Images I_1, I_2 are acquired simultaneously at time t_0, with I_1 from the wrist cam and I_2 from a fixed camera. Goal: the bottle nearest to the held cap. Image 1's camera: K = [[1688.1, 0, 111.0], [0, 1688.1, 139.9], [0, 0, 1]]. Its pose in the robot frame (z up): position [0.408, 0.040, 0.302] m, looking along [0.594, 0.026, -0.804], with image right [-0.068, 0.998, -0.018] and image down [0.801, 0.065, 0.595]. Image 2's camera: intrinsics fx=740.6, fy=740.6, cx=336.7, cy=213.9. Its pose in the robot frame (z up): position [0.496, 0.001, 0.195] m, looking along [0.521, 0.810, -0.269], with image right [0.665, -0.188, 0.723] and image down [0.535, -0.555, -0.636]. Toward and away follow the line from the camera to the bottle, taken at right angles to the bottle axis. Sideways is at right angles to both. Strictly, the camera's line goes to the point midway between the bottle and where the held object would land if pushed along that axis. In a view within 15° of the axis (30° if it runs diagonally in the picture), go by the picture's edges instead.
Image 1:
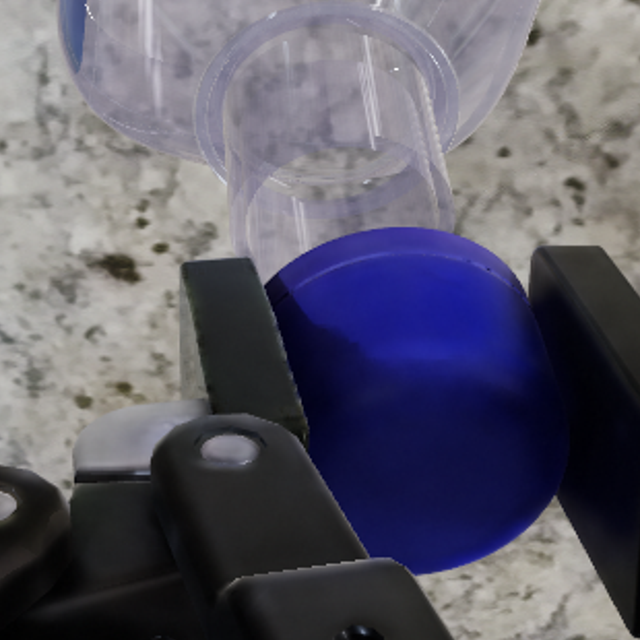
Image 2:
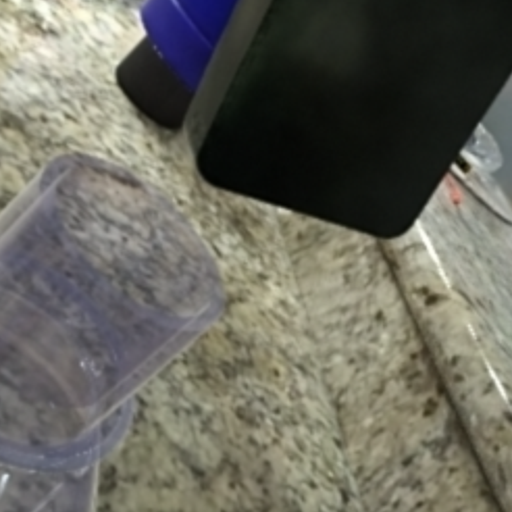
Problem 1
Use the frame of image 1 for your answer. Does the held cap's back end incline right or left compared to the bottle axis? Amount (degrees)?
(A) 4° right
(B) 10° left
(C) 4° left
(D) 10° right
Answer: A
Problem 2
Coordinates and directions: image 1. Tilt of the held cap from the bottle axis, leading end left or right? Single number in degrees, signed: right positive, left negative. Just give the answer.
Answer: -4
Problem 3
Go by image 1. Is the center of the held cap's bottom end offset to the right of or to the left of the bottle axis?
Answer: right
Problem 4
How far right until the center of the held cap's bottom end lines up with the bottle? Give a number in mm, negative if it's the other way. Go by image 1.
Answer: -2.3
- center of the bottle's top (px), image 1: (341, 224)
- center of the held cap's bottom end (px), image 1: (382, 342)
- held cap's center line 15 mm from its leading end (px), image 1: (411, 448)
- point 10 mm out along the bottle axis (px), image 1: (350, 283)
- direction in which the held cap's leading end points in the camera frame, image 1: [-0.05, -0.57, 0.82]
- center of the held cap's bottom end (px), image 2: (255, 108)
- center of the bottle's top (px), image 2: (139, 238)
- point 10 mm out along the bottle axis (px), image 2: (199, 180)
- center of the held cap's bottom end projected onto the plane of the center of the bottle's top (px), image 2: (136, 224)
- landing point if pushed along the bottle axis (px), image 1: (362, 221)
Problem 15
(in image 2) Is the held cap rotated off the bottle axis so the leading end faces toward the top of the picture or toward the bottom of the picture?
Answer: down
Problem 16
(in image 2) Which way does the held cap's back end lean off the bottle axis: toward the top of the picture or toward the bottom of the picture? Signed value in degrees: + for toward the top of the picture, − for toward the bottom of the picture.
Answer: +3
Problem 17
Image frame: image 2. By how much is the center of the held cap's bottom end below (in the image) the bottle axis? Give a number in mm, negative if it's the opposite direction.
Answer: -1.4
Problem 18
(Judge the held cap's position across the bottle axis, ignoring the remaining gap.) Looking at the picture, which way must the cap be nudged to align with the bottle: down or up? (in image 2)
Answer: Down
